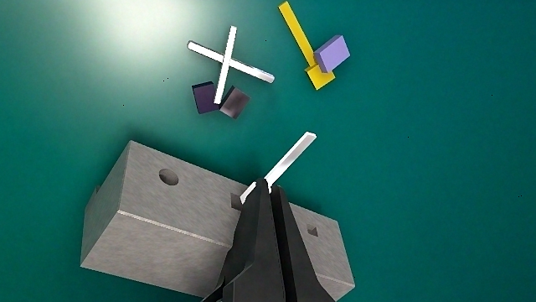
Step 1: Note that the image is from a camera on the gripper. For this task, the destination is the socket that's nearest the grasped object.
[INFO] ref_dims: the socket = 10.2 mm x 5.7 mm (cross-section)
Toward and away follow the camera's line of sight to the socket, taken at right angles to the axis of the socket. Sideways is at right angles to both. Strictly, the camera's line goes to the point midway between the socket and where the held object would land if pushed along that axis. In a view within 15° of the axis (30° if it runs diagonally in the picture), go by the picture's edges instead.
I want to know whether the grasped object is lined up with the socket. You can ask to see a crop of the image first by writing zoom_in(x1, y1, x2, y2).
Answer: zoom_in(210, 120, 320, 230)
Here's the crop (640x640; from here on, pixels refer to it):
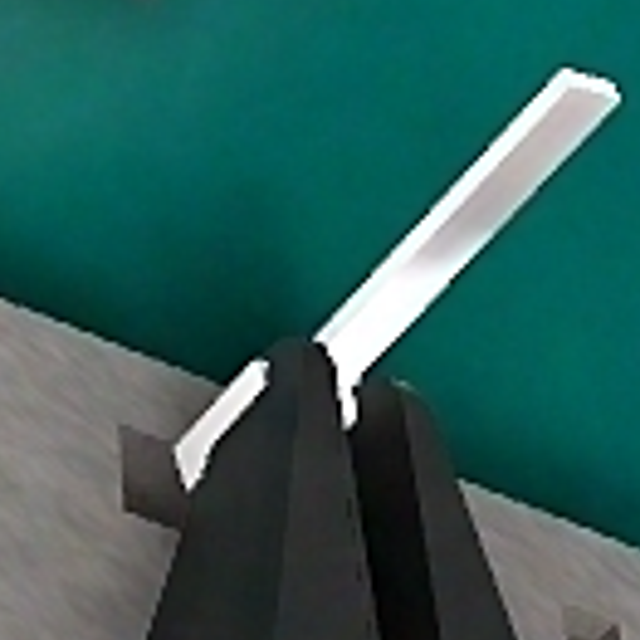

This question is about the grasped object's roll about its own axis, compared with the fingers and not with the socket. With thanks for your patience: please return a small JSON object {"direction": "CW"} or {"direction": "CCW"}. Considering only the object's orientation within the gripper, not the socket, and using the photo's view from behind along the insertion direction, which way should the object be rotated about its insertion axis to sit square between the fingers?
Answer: {"direction": "CW"}

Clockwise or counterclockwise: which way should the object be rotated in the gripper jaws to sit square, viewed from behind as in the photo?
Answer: Clockwise
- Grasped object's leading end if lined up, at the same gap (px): (231, 476)
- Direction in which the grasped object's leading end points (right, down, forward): [-0.57, 0.64, 0.51]
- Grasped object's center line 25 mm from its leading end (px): (555, 142)
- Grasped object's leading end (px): (238, 479)
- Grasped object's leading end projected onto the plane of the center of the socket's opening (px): (217, 501)

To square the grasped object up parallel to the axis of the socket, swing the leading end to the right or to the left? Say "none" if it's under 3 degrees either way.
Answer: none
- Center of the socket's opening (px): (210, 499)

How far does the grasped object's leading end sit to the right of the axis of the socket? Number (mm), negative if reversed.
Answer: 0

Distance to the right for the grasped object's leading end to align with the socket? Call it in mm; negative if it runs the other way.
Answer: 0
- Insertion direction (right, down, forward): [-0.56, 0.65, 0.51]
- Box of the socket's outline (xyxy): [118, 422, 302, 575]
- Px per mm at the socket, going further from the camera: 12.6

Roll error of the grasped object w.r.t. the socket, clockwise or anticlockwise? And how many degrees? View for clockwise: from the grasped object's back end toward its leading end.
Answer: Anticlockwise, 13.9 degrees
